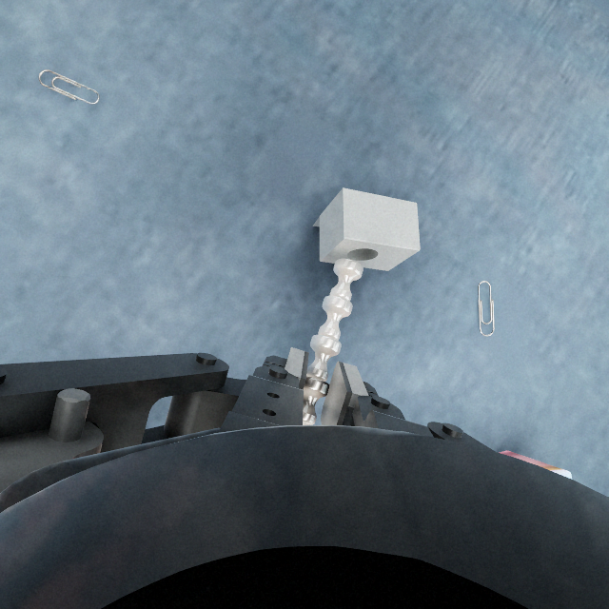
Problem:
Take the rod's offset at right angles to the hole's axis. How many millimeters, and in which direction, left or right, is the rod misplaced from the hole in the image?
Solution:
5 mm, left

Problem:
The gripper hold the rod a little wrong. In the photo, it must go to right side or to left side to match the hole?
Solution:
Right side

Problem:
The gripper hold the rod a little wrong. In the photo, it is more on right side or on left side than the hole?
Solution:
Left side

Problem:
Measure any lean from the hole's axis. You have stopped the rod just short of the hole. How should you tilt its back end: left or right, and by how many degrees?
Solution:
Right, 16°

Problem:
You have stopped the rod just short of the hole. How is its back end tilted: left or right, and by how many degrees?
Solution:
Left, 16°

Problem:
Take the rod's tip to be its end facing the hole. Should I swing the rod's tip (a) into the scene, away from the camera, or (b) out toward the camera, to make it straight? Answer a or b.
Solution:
b

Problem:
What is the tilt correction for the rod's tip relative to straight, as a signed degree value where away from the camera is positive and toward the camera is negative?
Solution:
-3°
